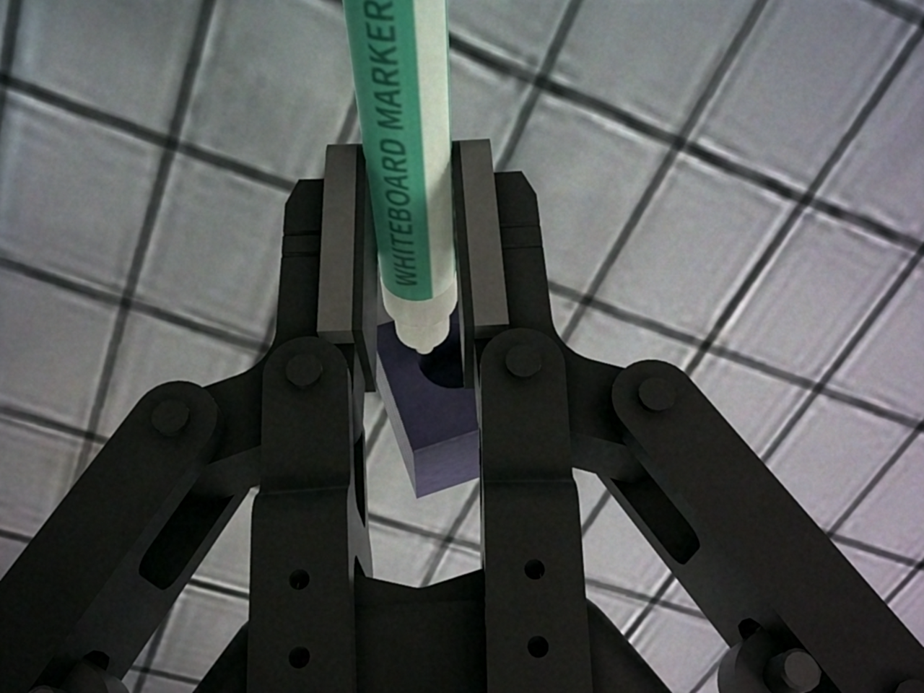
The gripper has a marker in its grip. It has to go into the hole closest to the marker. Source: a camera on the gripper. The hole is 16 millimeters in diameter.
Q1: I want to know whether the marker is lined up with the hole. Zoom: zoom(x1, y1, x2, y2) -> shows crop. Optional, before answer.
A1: zoom(350, 240, 540, 430)
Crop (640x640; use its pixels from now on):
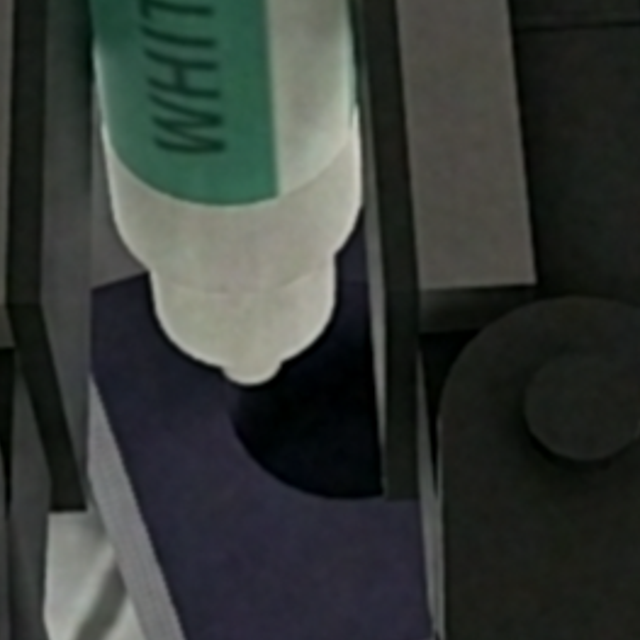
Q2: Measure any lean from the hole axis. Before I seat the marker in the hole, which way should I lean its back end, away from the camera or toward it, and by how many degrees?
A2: Toward the camera, by 8 degrees.
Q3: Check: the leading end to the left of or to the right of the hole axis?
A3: left
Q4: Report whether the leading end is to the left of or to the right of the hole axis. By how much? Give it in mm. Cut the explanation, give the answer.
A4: left, 6 mm
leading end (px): [251, 375]
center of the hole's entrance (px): [347, 388]
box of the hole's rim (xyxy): [225, 281, 469, 500]
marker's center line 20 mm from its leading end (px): [235, 186]
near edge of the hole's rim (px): [348, 500]
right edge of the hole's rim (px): [470, 388]
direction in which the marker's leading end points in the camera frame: [0.01, 0.57, 0.82]
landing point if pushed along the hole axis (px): [252, 388]
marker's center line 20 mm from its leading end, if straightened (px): [246, 225]
